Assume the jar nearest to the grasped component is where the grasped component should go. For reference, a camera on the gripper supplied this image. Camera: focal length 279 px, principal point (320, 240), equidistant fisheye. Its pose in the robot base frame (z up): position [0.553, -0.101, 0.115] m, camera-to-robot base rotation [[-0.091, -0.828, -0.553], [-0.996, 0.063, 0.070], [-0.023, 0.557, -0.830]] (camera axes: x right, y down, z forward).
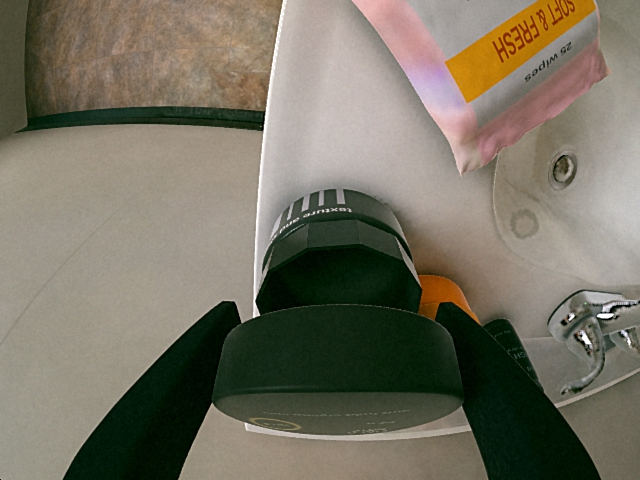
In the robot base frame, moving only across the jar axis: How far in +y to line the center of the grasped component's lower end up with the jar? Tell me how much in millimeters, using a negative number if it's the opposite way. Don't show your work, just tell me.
-1
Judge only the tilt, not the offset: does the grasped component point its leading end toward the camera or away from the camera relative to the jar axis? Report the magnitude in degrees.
toward, 9 degrees
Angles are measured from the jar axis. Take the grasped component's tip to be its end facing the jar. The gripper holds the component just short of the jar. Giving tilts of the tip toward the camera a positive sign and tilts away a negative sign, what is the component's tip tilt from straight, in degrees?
+9°
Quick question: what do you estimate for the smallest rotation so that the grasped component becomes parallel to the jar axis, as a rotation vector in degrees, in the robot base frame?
[2, 9, 0]
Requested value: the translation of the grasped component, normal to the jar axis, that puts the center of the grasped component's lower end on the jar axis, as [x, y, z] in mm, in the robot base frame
[-3.3, -0.8, 0.0]
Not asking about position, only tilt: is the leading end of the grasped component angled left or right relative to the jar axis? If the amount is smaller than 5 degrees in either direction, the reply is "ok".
ok
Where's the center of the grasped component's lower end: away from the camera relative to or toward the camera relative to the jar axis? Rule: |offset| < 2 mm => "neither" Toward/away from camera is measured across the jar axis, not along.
toward
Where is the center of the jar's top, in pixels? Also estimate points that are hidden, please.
(339, 312)
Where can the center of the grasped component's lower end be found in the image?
(338, 363)
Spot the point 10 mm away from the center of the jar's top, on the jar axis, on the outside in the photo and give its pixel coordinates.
(340, 332)
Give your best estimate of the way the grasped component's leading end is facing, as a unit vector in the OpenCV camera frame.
[0.03, -0.68, 0.73]
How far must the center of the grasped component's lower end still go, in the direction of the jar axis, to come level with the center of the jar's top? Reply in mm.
25 mm
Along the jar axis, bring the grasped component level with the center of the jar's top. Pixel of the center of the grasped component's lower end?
(336, 307)
